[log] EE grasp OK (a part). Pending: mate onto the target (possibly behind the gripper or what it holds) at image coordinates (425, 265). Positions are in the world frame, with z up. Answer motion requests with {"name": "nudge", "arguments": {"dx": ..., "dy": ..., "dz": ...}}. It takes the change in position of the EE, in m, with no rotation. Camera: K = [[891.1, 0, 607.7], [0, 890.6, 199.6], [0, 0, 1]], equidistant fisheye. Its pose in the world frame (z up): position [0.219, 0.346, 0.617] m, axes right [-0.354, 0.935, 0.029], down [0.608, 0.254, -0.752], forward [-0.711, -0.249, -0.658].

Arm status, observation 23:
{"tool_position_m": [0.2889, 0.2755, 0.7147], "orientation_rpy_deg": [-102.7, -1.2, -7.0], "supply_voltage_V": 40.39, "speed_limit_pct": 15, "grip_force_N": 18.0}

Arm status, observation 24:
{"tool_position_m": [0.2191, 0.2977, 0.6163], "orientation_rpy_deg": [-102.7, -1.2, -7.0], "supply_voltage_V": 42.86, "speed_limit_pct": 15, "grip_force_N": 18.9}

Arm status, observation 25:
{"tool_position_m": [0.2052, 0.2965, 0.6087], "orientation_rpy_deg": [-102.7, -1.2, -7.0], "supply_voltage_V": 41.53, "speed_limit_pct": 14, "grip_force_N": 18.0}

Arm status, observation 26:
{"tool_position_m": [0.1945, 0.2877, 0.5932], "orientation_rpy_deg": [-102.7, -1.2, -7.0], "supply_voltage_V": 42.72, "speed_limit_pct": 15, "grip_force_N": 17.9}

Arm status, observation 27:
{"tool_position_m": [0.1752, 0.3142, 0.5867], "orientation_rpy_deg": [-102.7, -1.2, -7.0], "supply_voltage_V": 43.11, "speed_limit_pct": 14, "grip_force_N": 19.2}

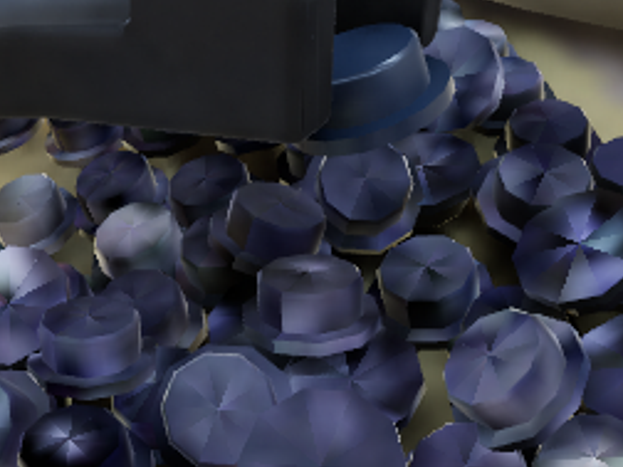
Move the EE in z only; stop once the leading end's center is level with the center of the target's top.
{"name": "nudge", "arguments": {"dx": 0.0000, "dy": 0.0000, "dz": -0.0226}}

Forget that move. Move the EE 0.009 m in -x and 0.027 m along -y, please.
{"name": "nudge", "arguments": {"dx": -0.0090, "dy": -0.0270, "dz": 0.0000}}
